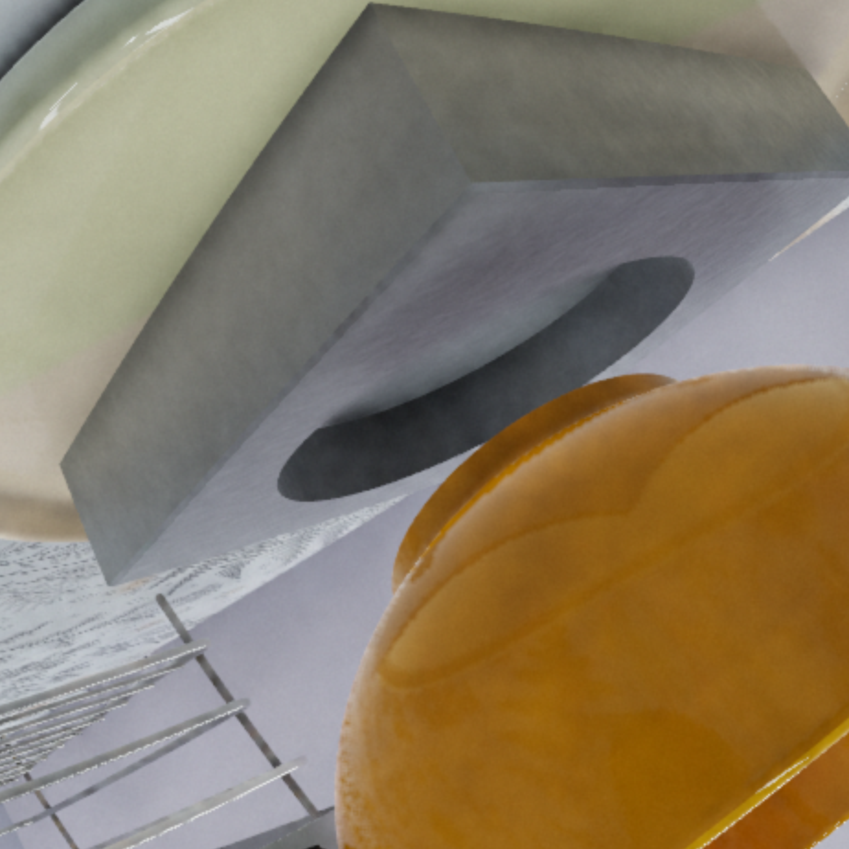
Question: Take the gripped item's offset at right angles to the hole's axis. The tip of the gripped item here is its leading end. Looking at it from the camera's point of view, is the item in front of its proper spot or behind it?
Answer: front
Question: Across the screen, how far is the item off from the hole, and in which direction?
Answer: 1 mm to the left
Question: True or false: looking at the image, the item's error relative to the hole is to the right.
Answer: False
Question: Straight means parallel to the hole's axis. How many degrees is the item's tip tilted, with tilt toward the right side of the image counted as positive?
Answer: -7.3°
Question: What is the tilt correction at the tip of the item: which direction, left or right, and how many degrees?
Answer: Right, 7.3°
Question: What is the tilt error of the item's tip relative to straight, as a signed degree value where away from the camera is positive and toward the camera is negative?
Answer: +21.4°
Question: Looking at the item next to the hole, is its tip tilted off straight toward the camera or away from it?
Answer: Its tip is tilted off away from the camera.
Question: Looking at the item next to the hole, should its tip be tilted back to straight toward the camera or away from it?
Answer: Its tip should be tilted back toward the camera.
